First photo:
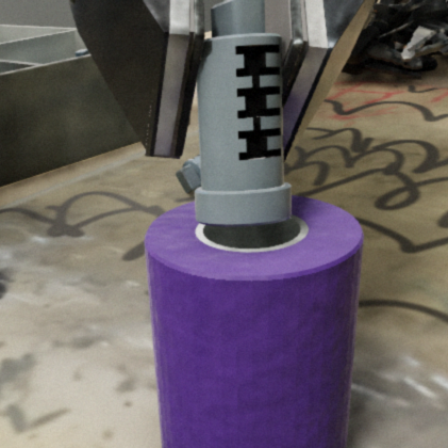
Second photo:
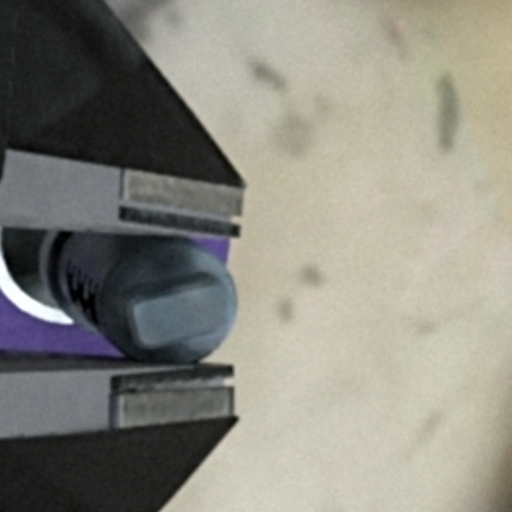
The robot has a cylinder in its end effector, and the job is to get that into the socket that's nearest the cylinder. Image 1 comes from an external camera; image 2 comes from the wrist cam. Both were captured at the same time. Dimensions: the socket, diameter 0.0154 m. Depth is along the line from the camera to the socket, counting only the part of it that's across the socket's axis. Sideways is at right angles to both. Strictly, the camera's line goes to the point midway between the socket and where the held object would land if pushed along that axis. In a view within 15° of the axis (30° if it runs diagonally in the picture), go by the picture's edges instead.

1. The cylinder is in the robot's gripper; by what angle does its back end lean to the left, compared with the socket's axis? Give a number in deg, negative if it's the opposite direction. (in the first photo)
1
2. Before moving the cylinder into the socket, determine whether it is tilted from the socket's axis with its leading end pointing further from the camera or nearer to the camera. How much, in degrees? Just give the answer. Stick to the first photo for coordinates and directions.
nearer, 13°
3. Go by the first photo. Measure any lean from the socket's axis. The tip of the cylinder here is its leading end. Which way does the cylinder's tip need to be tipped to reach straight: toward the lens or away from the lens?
Away from the lens, by 13°.
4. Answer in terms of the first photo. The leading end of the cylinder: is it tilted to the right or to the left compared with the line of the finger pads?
right
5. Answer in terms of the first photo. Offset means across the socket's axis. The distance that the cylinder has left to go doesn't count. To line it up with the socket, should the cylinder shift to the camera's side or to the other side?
the other side
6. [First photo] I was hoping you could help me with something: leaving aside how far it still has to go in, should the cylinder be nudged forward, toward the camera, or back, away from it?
back
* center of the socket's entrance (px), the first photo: [251, 229]
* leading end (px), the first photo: [243, 219]
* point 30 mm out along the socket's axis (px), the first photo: [250, 27]
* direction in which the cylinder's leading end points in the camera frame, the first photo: [0.07, 0.96, 0.27]
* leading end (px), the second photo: [114, 262]
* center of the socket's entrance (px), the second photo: [77, 240]
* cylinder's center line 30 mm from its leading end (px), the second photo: [180, 313]
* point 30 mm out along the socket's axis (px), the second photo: [211, 295]
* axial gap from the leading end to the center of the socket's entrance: 2.9 mm
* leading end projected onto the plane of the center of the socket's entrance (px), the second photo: [102, 257]
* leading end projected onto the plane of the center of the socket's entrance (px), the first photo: [243, 236]
